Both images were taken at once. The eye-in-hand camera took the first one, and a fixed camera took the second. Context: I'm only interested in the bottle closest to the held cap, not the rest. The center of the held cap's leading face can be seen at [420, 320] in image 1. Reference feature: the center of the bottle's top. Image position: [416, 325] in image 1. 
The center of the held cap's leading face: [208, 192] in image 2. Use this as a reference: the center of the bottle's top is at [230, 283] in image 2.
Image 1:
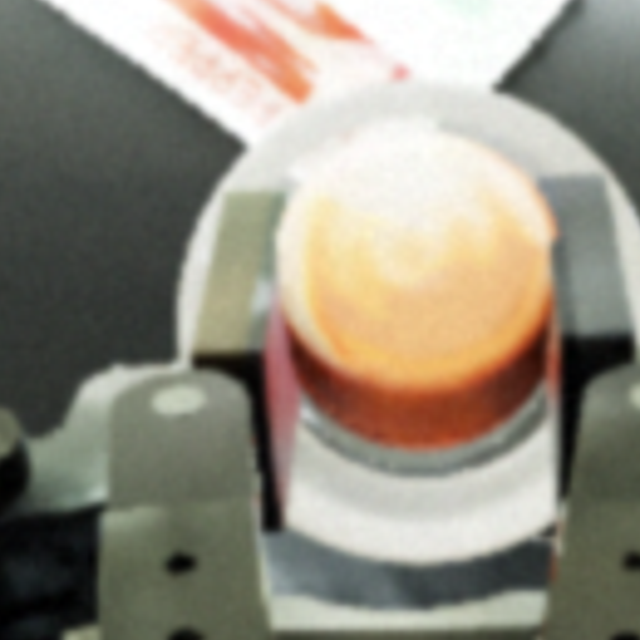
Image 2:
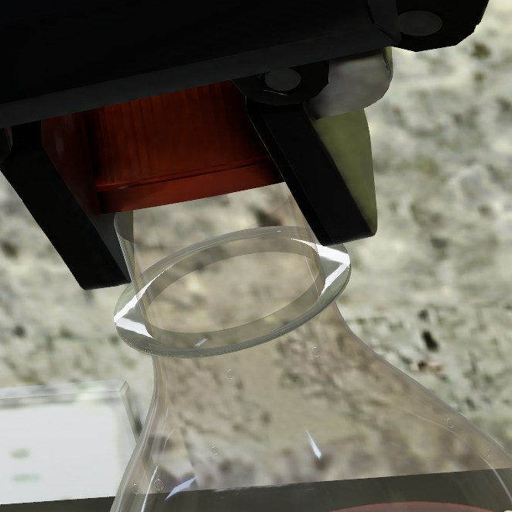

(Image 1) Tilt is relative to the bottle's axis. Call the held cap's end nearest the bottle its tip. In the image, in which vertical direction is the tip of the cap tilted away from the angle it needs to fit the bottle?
Down
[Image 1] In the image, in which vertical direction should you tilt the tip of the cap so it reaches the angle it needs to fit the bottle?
Up
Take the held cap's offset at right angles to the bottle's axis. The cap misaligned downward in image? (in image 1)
No
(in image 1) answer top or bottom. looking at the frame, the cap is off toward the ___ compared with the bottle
top
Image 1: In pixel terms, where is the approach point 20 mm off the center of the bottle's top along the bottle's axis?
[414, 327]
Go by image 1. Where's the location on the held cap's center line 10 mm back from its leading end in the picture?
[418, 282]
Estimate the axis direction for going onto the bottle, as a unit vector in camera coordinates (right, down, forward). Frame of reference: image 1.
[0.13, -0.03, 0.99]
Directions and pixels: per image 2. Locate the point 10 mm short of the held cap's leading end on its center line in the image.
[194, 118]
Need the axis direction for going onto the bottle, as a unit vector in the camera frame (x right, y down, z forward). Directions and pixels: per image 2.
[0.25, 0.86, 0.43]
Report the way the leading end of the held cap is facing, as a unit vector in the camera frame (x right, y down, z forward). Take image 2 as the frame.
[0.18, 0.98, 0.06]
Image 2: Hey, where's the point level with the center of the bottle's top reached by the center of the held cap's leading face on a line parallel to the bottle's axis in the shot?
[234, 280]
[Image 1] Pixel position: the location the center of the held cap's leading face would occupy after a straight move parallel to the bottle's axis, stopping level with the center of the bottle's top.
[421, 319]
